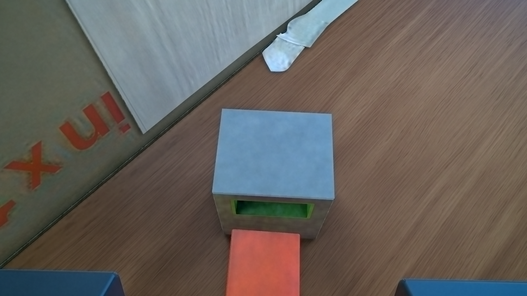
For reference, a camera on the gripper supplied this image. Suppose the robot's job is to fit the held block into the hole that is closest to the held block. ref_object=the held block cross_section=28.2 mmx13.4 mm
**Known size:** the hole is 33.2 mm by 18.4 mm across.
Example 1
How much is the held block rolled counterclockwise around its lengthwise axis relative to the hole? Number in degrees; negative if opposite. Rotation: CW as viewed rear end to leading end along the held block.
-4
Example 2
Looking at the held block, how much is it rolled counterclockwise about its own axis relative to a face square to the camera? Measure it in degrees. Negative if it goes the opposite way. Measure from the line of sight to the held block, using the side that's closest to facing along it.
-4
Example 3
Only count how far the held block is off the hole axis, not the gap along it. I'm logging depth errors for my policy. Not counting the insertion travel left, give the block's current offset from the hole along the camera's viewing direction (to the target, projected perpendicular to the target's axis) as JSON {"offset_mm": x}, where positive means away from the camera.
{"offset_mm": -3.0}
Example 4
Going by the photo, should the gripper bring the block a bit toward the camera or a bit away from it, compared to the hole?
A bit away from the camera, 3.0 mm.
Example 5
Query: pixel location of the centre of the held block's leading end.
[264, 235]
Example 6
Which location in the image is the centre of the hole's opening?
[271, 209]
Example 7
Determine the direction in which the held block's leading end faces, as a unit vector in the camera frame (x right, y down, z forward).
[0.05, -0.87, 0.49]
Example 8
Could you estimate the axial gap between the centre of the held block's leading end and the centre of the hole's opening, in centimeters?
1.31 cm
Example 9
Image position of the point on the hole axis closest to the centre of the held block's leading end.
[270, 238]
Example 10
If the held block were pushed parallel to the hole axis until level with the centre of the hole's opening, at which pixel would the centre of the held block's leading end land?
[266, 206]
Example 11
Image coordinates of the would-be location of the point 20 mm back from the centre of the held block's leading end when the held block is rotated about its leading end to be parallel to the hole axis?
[262, 284]
